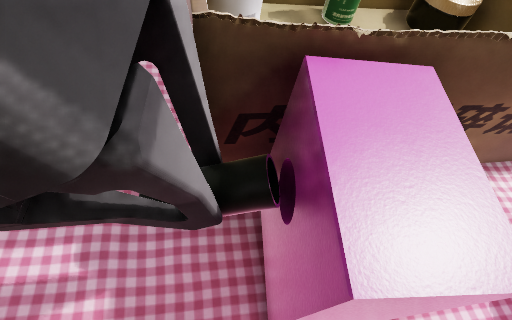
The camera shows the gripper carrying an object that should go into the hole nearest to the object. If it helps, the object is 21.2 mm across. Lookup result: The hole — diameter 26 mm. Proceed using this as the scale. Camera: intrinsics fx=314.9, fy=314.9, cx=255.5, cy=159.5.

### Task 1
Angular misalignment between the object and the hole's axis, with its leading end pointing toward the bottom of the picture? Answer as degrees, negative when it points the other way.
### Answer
-11
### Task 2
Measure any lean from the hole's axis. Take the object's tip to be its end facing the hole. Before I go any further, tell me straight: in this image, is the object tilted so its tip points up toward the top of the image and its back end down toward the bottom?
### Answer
Yes
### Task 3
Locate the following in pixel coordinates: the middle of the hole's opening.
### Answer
(286, 191)
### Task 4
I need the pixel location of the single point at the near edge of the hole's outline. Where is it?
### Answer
(295, 191)
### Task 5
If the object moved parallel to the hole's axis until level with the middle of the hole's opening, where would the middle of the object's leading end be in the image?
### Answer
(287, 180)
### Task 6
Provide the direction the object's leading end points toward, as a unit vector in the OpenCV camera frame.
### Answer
[0.96, -0.19, -0.23]
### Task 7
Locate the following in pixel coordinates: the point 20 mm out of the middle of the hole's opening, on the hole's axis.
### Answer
(235, 190)
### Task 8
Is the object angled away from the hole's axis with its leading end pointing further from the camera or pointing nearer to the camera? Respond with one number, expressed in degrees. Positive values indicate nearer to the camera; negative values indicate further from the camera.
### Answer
23
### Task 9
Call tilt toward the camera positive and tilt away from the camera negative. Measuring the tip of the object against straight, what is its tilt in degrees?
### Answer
+23°
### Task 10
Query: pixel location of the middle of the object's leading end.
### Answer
(273, 180)
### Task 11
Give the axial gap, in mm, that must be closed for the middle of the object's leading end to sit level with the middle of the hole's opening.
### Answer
5 mm
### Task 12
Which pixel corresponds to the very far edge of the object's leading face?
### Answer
(278, 178)
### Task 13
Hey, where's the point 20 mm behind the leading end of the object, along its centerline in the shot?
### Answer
(225, 189)
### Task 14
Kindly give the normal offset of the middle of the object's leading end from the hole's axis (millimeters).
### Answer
4 mm
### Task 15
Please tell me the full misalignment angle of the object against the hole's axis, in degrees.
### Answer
26°
